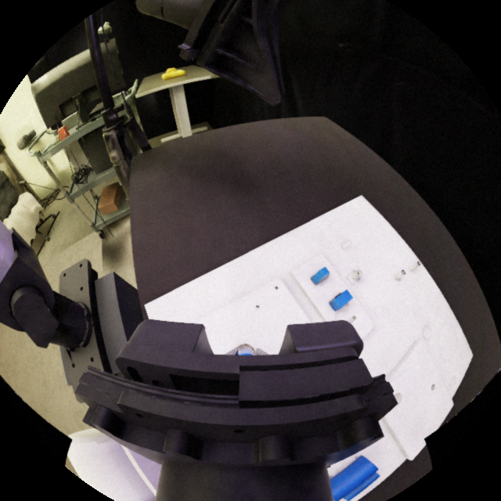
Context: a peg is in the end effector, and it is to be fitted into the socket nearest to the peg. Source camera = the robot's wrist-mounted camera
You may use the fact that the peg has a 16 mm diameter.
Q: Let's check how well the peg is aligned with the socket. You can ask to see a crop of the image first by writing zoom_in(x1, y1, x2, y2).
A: zoom_in(190, 290, 290, 390)
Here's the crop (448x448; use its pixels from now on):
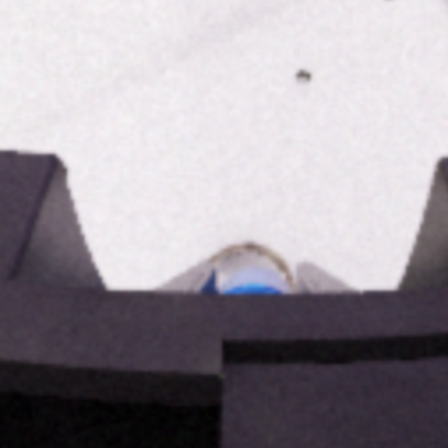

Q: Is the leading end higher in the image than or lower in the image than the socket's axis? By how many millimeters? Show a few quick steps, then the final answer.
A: Leading end at (255,303), socket at (246,289)
Gap along the axis ≈ 15.6 mm
Pushed straight in, it lands at (256,302)
Its miss has a component of 13.2 px down in the image
Scale that way ≈ 4.27 px/mm
Offset = 13.2 / 4.27 = 3.1 mm
=> lower, 3.1 mm

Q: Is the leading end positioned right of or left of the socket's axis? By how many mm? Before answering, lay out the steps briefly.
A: Leading end at (255,303), socket at (246,289)
Gap along the axis ≈ 15.6 mm
Pushed straight in, it lands at (256,302)
Its miss has a component of 9.9 px right
Scale that way ≈ 4.52 px/mm
Offset = 9.9 / 4.52 = 2.2 mm
=> right, 2.2 mm
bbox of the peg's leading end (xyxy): [216, 266, 294, 340]
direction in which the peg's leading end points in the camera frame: [-0.01, 0.43, 0.90]
